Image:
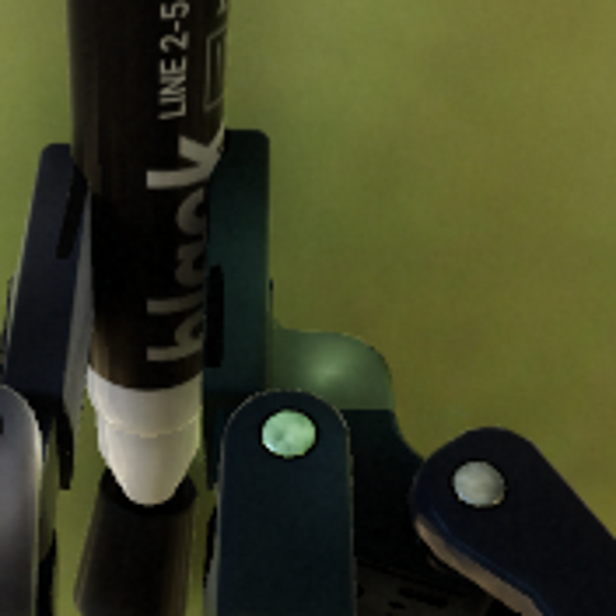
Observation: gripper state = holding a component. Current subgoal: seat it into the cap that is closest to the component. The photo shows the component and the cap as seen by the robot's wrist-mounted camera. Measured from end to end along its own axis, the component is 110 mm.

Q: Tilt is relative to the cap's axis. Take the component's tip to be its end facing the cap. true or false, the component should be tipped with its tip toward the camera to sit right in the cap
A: true
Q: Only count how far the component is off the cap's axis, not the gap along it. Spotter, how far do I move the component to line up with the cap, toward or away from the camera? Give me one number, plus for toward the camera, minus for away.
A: -3.1 mm
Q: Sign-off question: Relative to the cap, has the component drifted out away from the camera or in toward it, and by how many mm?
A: In toward the camera, 3.1 mm
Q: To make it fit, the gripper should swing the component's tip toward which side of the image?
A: Left
